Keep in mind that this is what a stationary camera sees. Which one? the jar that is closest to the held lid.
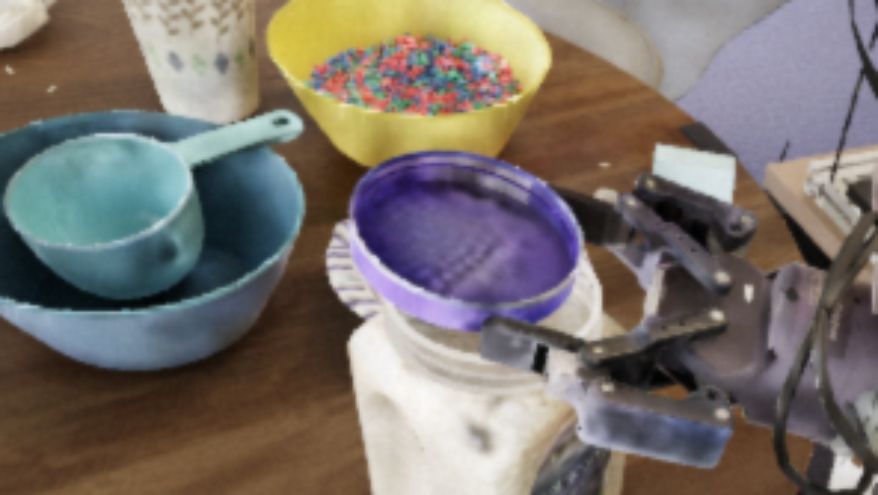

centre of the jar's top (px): [495, 287]
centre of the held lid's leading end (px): [466, 254]
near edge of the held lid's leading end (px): [466, 333]
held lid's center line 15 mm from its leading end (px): [470, 226]
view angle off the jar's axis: 51°
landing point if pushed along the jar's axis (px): [467, 281]
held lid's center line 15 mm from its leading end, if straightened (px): [465, 224]
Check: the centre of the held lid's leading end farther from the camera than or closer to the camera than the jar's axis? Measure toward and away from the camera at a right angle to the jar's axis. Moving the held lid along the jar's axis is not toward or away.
farther
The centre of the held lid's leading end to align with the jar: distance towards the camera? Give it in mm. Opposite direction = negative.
+4
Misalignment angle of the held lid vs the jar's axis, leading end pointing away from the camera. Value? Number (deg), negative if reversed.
+5
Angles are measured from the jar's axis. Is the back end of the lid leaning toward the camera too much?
Yes
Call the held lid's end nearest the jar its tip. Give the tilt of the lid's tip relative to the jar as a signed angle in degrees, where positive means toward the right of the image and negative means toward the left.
-8°
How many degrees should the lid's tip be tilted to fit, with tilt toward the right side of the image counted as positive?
8°
